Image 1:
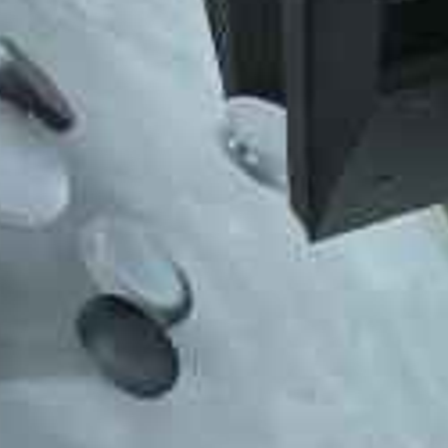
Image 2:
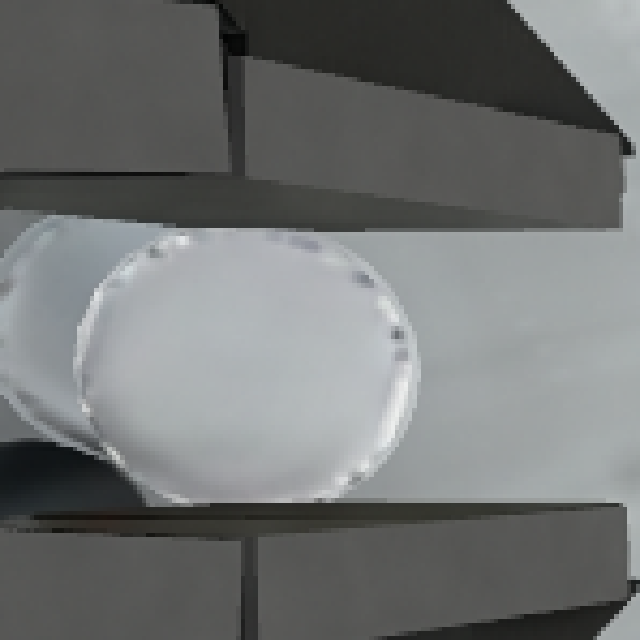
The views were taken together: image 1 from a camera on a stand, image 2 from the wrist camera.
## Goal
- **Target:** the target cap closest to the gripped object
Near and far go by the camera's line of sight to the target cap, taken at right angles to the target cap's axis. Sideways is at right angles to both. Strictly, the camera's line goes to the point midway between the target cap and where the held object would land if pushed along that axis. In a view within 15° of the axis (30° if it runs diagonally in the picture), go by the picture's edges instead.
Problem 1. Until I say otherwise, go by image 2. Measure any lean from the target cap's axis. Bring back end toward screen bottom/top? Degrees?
Toward screen bottom, 5.7°
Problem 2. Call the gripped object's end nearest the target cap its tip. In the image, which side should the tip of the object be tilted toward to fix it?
Left
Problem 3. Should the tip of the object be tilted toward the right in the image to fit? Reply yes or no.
no
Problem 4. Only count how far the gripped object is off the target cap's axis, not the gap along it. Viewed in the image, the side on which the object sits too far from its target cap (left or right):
Right
